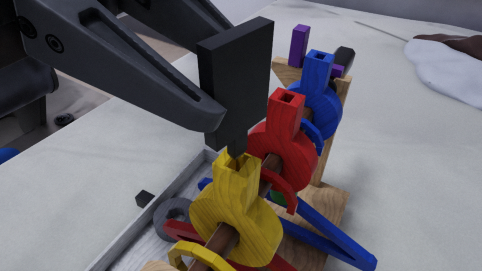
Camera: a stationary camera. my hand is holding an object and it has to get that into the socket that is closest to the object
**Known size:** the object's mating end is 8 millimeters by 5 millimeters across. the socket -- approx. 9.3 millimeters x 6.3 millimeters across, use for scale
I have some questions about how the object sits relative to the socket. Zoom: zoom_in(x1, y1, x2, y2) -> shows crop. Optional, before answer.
zoom_in(200, 90, 300, 190)
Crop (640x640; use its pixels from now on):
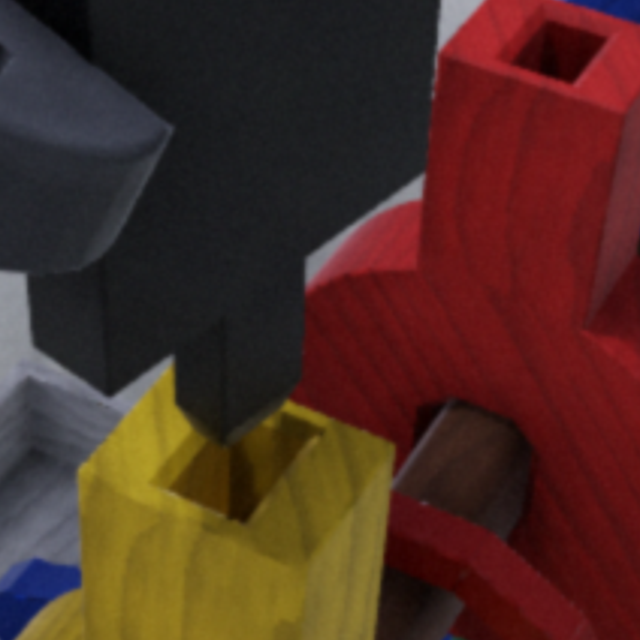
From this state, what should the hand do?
Turn the object 13.7° counterclockwise, as seen from its top. Then slide it straight in.
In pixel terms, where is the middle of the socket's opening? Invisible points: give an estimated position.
[238, 456]
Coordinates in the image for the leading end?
[238, 419]
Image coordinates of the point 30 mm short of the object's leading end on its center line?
[240, 64]
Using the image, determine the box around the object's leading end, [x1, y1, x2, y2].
[182, 379, 293, 460]
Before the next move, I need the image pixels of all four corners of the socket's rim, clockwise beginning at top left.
[229, 395], [316, 430], [247, 520], [157, 482]
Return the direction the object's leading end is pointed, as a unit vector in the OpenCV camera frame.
[-0.01, 0.74, 0.67]
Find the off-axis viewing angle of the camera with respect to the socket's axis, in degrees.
44.5°
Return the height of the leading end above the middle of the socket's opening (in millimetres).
3.2 mm
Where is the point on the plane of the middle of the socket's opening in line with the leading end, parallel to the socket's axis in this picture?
[237, 451]
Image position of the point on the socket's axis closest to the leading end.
[239, 423]
